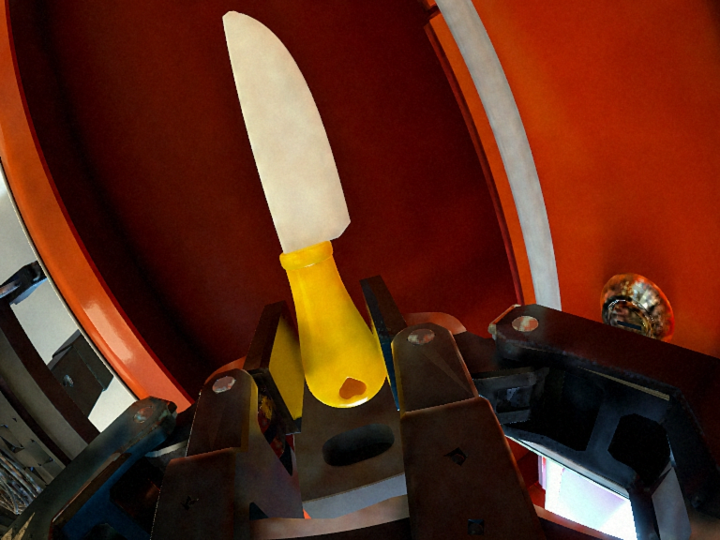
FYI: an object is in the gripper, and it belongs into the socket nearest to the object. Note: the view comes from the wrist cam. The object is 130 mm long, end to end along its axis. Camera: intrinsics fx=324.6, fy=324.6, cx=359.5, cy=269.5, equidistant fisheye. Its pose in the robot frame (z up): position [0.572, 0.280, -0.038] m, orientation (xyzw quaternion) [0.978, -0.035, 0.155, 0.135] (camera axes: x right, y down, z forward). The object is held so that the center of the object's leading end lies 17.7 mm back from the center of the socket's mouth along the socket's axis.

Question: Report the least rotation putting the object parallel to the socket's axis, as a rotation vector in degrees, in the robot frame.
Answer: [2, 0, 0]
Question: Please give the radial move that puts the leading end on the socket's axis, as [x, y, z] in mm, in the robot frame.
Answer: [-5.2, -1.2, 4.2]
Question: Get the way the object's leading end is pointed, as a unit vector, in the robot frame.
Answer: [0.22, -0.97, 0.03]
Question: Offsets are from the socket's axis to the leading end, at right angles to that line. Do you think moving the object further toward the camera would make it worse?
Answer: No
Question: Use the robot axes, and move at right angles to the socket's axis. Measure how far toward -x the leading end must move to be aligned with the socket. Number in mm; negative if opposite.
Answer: +5.2
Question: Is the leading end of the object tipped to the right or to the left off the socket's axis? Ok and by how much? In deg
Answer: 0°
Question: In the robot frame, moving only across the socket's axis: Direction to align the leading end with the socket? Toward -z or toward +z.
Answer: +z
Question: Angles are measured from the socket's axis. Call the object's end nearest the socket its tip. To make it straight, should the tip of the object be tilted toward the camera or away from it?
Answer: The tip should be tilted 2° away from the camera.
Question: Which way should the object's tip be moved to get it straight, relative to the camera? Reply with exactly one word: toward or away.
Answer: away
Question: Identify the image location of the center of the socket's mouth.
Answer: [357, 444]
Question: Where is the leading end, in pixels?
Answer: [355, 399]
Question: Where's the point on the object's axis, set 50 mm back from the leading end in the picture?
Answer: [311, 265]
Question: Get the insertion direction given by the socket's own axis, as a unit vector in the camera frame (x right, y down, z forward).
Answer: [0.24, 0.91, 0.33]
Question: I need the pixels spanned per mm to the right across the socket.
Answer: 2.7
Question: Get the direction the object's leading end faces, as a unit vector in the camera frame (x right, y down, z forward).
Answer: [0.25, 0.92, 0.30]
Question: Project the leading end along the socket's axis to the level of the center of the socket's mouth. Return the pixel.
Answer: [367, 431]
